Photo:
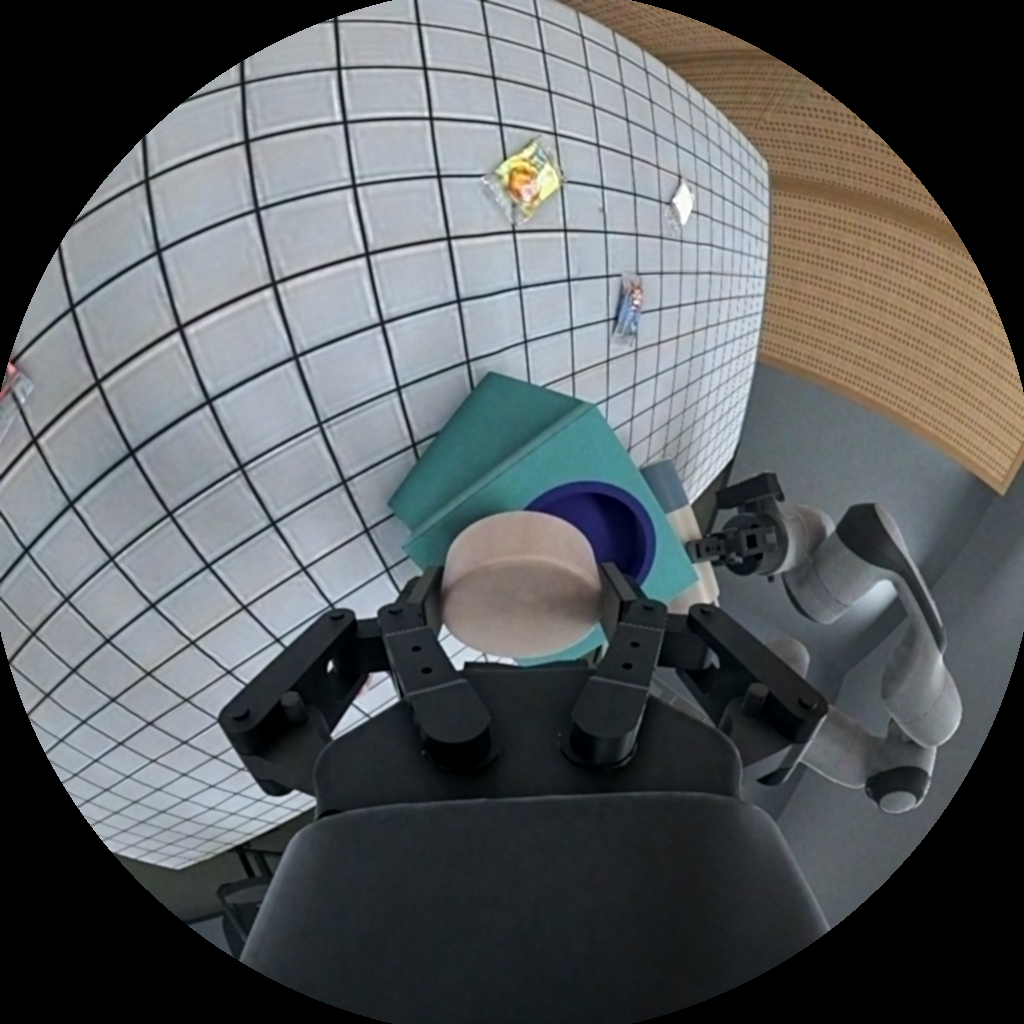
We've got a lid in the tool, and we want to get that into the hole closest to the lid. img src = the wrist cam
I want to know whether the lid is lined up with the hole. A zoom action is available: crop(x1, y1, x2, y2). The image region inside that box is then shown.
crop(270, 350, 730, 810)
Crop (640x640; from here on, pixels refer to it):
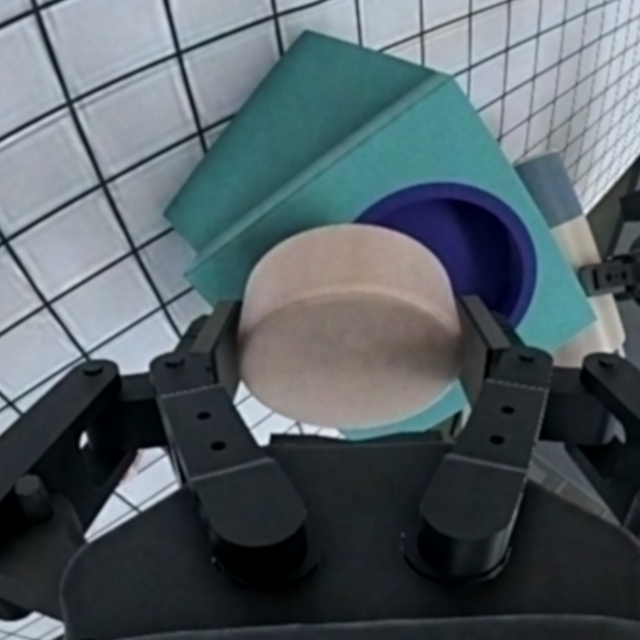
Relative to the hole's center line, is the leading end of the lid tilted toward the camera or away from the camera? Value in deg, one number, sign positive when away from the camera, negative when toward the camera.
-15.5
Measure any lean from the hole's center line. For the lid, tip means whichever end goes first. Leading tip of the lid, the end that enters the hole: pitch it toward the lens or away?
Away
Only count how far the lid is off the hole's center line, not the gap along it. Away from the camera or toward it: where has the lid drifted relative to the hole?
Toward it
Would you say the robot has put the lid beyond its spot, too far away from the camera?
No
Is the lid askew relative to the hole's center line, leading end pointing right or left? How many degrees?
4.2° right
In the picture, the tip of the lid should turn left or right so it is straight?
left
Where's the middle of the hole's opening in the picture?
[435, 287]
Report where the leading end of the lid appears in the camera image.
[348, 306]
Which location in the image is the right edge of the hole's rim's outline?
[523, 264]
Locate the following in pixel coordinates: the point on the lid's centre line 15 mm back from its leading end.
[349, 343]
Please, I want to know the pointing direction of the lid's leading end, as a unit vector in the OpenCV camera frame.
[-0.01, -0.59, 0.80]
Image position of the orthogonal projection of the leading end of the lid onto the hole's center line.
[447, 318]
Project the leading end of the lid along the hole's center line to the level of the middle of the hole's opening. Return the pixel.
[346, 276]
